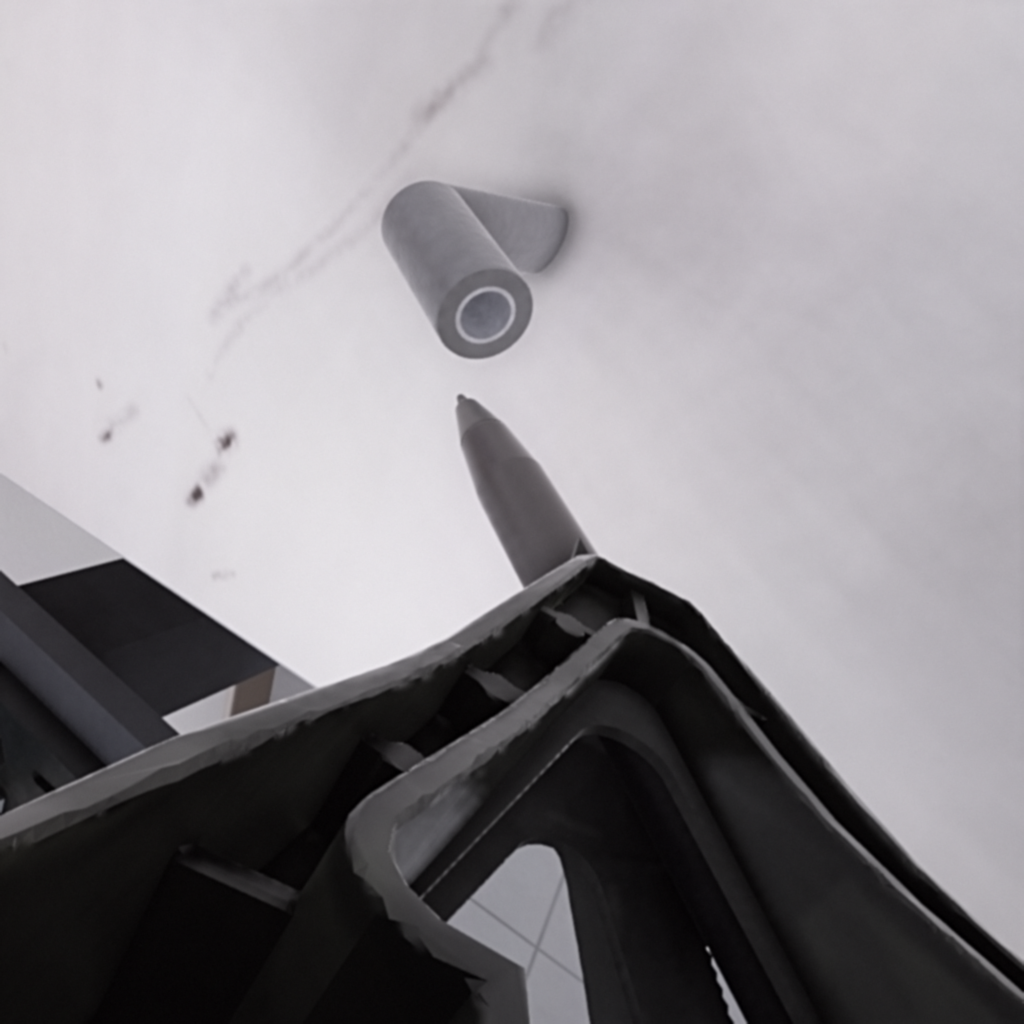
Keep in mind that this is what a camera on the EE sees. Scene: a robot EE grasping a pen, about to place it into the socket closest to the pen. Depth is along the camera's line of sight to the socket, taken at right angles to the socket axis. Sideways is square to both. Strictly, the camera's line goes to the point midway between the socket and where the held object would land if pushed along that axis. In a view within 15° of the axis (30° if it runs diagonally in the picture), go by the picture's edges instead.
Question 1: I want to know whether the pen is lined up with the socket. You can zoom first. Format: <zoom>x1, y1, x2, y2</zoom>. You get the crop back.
<zoom>310, 200, 690, 580</zoom>
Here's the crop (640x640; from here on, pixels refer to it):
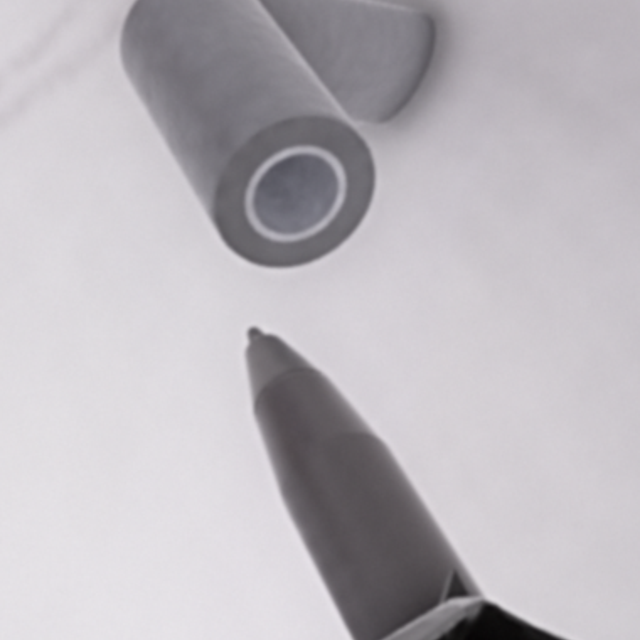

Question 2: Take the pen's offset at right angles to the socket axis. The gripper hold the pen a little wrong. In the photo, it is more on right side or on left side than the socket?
Left side

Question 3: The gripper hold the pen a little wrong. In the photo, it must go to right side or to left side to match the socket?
Right side

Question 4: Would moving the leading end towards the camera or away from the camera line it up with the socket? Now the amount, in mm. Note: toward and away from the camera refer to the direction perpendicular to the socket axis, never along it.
Towards, 1.2 mm

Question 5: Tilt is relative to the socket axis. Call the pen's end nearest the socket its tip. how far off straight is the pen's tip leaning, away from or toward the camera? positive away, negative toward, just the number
+3°

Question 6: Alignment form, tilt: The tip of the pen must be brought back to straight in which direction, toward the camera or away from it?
The tip must be brought back 3° toward the camera.
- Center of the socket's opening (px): [296, 194]
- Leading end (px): [251, 330]
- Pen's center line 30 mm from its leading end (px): [378, 549]
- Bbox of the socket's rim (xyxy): [253, 153, 338, 234]
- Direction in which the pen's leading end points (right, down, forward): [-0.34, -0.61, 0.71]
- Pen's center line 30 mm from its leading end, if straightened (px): [384, 565]
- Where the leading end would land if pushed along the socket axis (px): [212, 260]
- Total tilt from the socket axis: 4°
